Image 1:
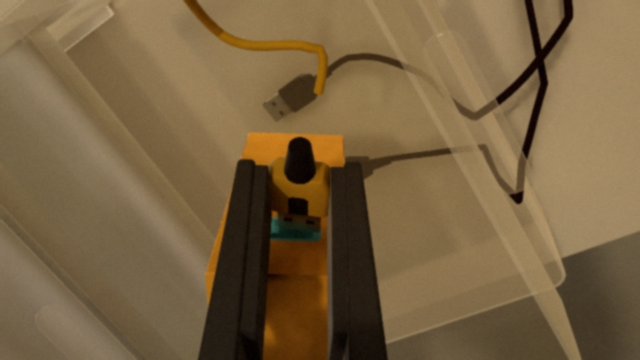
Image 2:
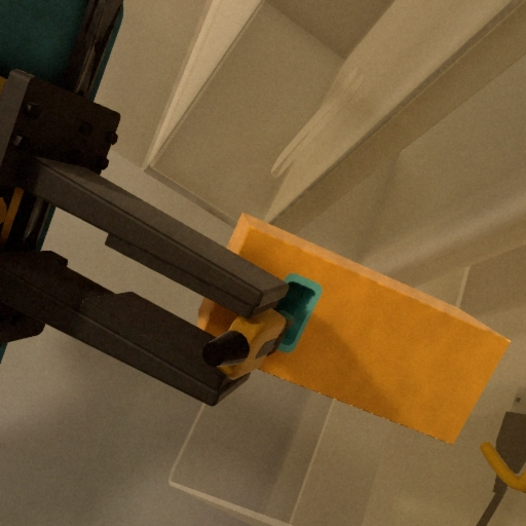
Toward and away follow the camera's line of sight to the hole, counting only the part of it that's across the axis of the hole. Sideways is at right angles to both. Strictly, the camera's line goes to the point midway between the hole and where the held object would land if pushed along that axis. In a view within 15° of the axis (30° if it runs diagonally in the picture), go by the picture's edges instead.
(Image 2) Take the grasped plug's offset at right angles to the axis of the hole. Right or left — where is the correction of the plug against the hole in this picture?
Right
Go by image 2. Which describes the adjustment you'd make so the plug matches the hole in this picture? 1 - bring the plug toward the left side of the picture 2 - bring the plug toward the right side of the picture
2
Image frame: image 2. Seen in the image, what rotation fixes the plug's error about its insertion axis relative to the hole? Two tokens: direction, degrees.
anticlockwise 6
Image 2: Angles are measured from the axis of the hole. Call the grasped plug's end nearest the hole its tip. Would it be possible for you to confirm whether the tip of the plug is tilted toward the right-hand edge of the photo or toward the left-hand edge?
It is tilted toward the right-hand edge.
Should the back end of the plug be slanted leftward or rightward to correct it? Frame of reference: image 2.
It should be slanted rightward.
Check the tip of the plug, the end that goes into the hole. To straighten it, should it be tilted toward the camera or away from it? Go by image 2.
Toward the camera
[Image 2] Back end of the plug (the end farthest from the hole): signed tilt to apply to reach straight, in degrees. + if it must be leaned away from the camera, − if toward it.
23°
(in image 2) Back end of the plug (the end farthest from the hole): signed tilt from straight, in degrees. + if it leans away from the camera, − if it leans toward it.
-23°
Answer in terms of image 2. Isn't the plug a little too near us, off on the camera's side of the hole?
No
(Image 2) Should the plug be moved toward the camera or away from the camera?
toward the camera
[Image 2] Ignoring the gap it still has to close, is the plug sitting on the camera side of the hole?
No
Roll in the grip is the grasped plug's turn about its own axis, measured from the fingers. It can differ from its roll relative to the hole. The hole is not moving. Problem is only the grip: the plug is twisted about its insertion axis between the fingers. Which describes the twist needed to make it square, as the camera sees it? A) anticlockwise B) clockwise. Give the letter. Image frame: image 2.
A
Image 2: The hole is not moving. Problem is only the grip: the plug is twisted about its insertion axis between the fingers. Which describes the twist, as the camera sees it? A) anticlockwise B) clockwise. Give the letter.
B
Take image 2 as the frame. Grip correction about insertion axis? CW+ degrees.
-7°
